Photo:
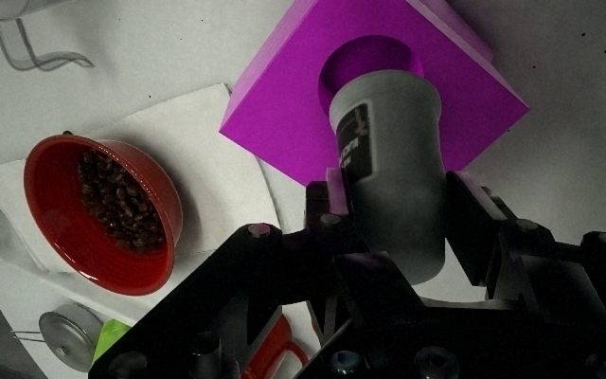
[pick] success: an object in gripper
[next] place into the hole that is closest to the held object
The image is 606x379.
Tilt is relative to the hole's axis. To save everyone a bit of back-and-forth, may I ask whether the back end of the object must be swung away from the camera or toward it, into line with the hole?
Toward
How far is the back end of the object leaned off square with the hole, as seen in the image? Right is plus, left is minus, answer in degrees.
-7°
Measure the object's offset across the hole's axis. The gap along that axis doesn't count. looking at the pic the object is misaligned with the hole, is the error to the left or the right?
to the right
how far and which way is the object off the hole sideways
3.0 mm right
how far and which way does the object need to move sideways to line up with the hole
3.0 mm left
